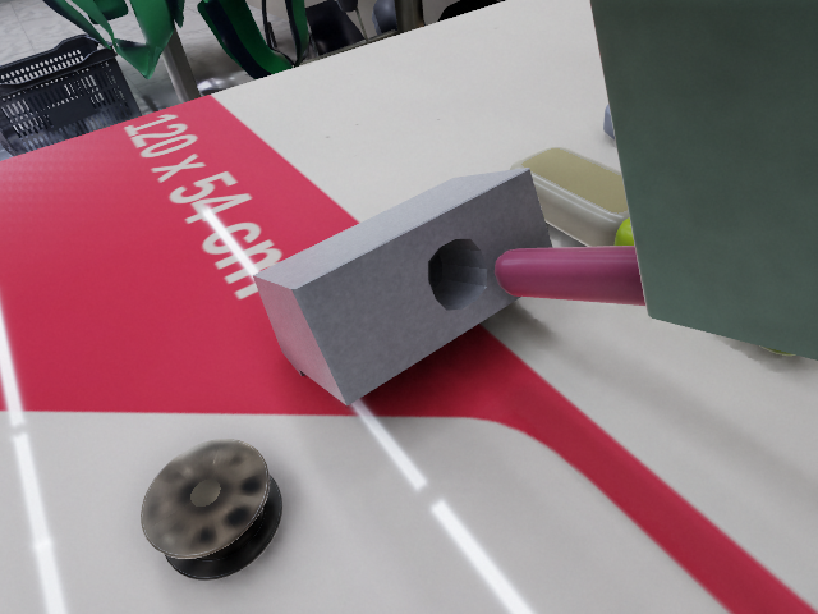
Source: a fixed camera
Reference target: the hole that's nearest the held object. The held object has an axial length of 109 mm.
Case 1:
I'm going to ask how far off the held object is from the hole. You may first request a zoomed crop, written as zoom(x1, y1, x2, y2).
zoom(370, 120, 630, 380)
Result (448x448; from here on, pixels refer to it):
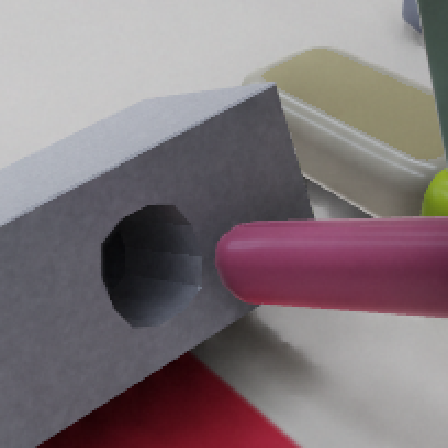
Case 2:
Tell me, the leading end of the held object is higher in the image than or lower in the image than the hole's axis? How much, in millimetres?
higher, 1.9 mm
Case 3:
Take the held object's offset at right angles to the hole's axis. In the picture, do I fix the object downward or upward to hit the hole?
Fix it downward in the picture.
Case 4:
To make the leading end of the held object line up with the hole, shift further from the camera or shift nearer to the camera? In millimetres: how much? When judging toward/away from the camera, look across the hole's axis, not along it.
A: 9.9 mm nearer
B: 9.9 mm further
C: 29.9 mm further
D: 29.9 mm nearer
A
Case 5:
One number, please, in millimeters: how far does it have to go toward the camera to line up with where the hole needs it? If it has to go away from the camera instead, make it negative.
+9.9 mm
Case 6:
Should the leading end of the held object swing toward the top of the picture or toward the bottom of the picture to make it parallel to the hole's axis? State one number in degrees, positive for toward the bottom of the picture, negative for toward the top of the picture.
-3.8
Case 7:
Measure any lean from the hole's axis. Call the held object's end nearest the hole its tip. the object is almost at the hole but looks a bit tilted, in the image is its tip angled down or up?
its tip is angled down.
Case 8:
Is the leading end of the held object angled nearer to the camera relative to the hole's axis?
yes
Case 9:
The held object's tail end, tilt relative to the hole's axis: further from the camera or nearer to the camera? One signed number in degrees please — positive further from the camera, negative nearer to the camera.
3.8
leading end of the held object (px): (228, 261)
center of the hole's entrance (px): (153, 266)
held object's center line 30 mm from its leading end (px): (419, 265)
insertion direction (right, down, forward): [-0.48, -0.13, 0.87]
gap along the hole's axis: 2.9 mm
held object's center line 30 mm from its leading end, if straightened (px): (404, 282)
